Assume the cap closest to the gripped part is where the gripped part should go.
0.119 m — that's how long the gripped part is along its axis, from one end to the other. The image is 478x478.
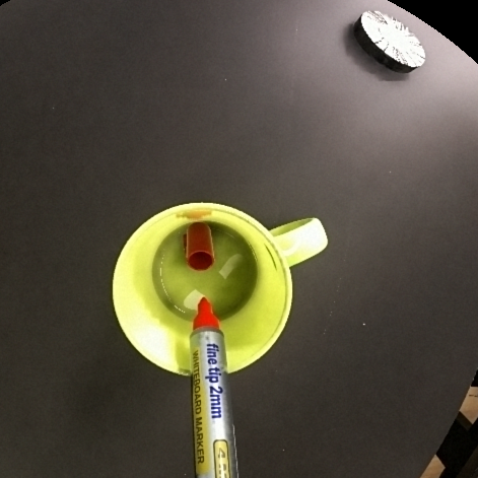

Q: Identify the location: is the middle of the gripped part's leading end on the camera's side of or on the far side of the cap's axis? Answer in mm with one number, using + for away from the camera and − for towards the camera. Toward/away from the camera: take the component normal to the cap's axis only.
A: 0.2
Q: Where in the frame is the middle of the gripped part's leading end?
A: [203, 297]
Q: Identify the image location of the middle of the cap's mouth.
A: [200, 260]
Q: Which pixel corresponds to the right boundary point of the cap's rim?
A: [212, 260]
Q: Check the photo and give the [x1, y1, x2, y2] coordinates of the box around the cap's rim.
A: [188, 251, 212, 269]
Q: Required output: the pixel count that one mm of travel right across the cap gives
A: 1.6
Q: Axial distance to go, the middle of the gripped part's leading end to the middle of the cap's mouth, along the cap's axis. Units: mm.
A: 31.7 mm
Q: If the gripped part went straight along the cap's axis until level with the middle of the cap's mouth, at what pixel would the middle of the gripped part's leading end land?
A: [201, 261]
